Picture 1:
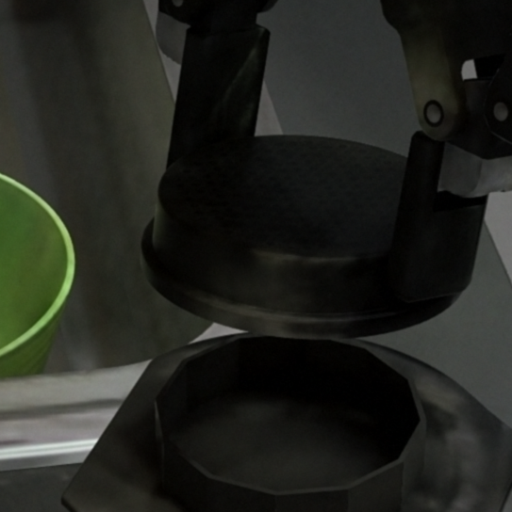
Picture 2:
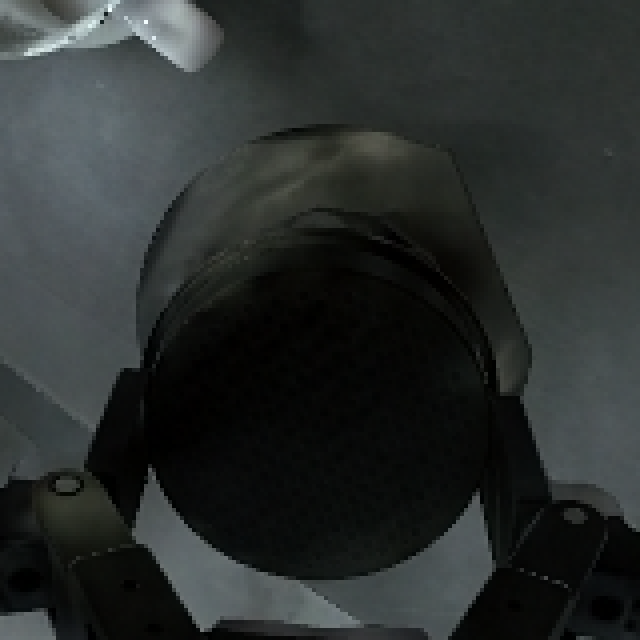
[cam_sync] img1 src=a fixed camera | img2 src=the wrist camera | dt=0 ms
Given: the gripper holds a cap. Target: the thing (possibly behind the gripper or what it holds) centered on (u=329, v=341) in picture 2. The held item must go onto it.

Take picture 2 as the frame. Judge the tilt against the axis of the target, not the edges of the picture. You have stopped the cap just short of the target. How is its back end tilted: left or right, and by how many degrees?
Right, 4°
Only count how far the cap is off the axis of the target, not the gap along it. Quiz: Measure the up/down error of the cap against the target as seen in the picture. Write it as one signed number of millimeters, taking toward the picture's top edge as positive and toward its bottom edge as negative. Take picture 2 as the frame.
-3.8 mm
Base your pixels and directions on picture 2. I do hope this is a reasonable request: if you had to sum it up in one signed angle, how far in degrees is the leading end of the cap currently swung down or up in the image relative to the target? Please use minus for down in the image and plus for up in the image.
+8°
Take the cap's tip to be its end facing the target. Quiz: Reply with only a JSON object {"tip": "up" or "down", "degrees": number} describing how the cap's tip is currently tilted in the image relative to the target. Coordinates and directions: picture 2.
{"tip": "up", "degrees": 8}
